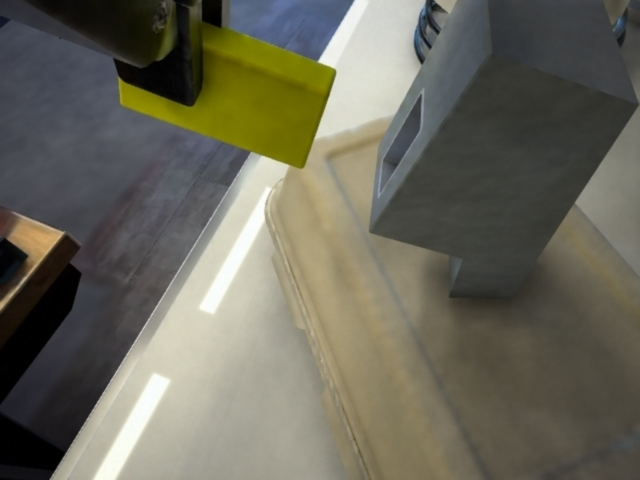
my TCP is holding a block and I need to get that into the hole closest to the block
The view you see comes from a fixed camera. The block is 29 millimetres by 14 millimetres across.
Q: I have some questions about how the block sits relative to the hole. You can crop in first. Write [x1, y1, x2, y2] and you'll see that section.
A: [110, 0, 450, 340]
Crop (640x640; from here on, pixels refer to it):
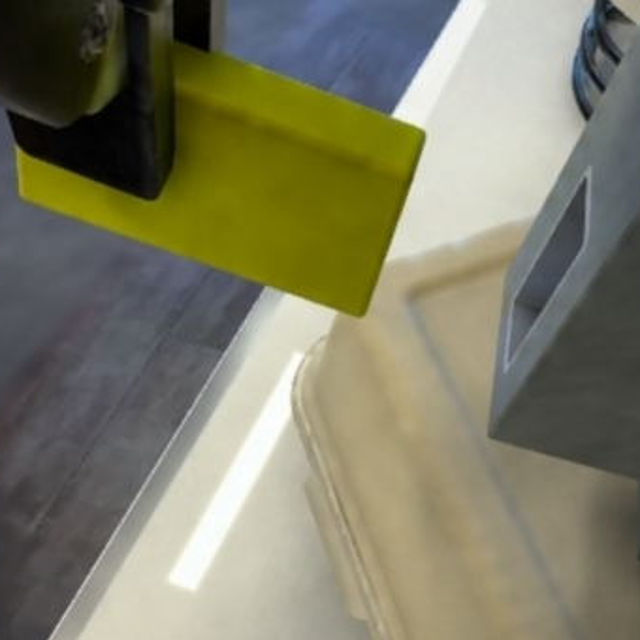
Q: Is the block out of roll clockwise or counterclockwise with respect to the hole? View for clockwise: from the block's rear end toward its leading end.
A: counterclockwise
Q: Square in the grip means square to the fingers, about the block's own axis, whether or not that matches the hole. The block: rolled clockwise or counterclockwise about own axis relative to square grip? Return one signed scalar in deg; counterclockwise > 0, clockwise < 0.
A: +17
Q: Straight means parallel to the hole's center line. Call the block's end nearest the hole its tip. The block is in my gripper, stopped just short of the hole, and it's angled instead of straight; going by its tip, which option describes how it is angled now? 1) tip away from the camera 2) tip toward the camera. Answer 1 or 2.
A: 2
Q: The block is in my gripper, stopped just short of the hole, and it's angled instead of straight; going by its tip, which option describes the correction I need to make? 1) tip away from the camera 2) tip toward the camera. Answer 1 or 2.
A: 1
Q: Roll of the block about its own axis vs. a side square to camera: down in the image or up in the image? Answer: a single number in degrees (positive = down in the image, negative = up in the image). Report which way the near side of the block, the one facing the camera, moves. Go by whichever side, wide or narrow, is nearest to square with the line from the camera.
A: +36
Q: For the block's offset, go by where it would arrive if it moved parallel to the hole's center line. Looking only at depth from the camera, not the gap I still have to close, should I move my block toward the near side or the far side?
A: Toward the far side.
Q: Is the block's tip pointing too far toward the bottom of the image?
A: Yes
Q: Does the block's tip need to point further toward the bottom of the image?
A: No
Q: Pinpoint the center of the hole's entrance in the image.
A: (544, 276)
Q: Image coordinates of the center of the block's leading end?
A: (395, 230)
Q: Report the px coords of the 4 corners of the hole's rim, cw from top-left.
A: (587, 172), (584, 245), (506, 368), (513, 300)
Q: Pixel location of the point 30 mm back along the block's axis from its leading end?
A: (212, 163)
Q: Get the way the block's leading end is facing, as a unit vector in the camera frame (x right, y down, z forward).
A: [0.94, 0.32, 0.10]
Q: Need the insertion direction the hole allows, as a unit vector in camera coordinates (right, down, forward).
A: [0.96, 0.26, 0.13]
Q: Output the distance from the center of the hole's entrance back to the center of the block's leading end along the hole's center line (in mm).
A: 26.5 mm
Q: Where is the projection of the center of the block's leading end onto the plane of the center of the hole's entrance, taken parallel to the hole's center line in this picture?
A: (550, 278)
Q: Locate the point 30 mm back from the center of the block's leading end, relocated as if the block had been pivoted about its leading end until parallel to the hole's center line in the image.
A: (208, 172)
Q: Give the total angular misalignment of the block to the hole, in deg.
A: 4 degrees
